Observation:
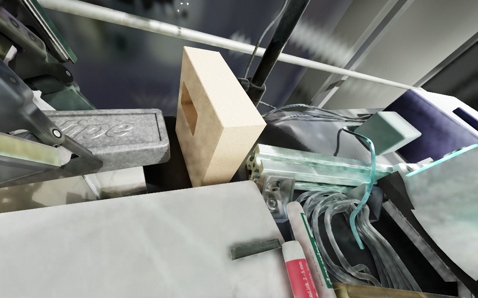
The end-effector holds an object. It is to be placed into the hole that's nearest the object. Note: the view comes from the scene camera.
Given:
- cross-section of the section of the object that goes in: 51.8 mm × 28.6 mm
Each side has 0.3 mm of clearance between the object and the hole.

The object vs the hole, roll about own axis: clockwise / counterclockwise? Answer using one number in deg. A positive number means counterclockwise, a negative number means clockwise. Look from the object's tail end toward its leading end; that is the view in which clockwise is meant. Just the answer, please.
0.1
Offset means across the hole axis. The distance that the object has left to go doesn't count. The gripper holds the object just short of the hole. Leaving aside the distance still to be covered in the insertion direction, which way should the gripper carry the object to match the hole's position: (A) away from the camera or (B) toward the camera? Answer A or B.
B
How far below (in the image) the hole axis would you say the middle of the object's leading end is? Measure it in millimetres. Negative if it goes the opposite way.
25.5
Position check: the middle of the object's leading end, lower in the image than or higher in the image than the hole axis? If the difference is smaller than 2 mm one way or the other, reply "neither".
lower
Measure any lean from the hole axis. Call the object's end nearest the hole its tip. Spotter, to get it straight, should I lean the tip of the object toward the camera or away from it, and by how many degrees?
Away from the camera, 2.3°
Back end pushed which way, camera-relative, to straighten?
Toward the camera.
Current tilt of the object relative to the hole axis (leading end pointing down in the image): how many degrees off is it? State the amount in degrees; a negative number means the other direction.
-0.2
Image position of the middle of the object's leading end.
[167, 134]
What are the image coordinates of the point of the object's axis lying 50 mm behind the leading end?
[106, 139]
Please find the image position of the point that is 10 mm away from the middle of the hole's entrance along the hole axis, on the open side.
[177, 108]
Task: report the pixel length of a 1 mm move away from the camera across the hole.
0.3
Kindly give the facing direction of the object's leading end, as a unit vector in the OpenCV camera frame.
[0.87, -0.13, 0.47]
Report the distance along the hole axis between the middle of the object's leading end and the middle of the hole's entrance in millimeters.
20.7 mm
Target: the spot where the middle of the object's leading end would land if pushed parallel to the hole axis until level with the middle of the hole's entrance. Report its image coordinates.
[187, 133]
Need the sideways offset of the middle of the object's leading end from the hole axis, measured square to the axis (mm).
28.7 mm
